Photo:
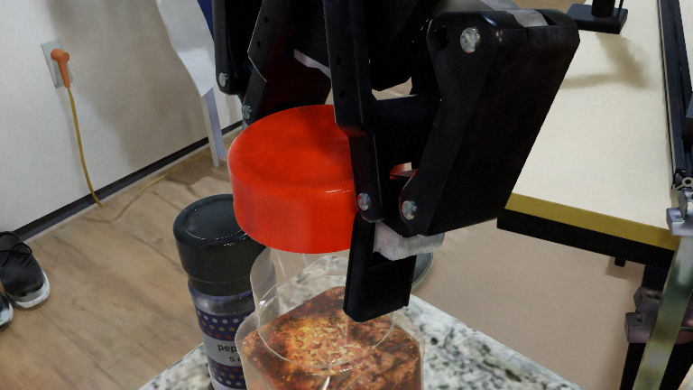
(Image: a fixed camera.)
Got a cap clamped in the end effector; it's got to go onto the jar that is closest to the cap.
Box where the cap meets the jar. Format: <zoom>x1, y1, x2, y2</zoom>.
<zoom>180, 120, 450, 390</zoom>
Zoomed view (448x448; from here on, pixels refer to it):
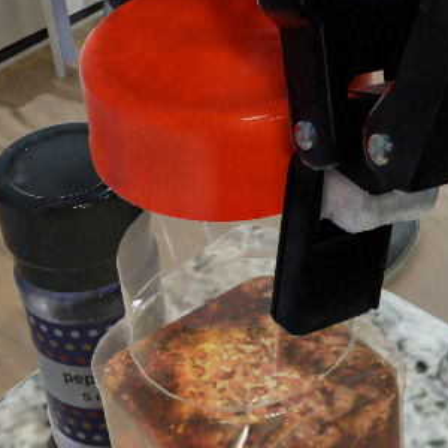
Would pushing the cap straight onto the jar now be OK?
Not yet. Move the cap 2.8 mm left and 3.0 mm away from the camera. Then push it straight on.
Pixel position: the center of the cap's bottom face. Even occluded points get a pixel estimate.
(234,133)
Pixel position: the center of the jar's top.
(234,246)
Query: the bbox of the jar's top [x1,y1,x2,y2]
[116, 174, 349, 330]
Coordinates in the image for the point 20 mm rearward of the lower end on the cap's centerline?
(226,46)
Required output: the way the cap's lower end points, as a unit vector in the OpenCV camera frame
[0.06, 0.83, 0.56]
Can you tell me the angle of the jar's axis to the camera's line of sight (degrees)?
49°
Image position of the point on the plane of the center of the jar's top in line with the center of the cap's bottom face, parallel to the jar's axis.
(248,253)
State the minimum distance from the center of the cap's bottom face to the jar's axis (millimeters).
4.1 mm
